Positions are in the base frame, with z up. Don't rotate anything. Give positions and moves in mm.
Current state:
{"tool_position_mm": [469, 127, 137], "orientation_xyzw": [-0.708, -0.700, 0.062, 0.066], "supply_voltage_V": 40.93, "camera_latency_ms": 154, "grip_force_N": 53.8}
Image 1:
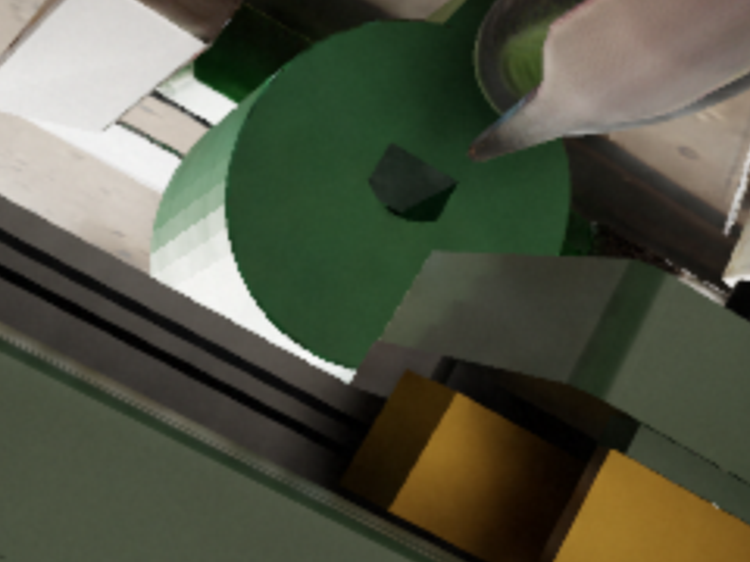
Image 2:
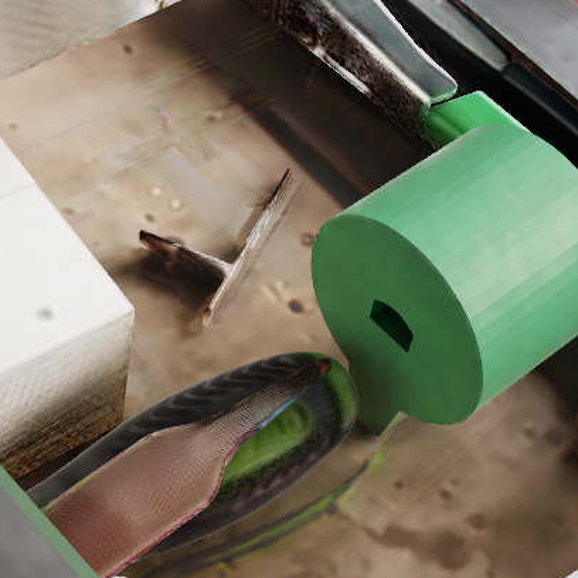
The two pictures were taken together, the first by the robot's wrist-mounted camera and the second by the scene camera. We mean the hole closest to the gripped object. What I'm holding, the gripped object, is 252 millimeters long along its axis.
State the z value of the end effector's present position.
137

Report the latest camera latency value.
154 ms

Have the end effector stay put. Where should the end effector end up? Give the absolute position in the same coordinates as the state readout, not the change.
[469, 127, 137]
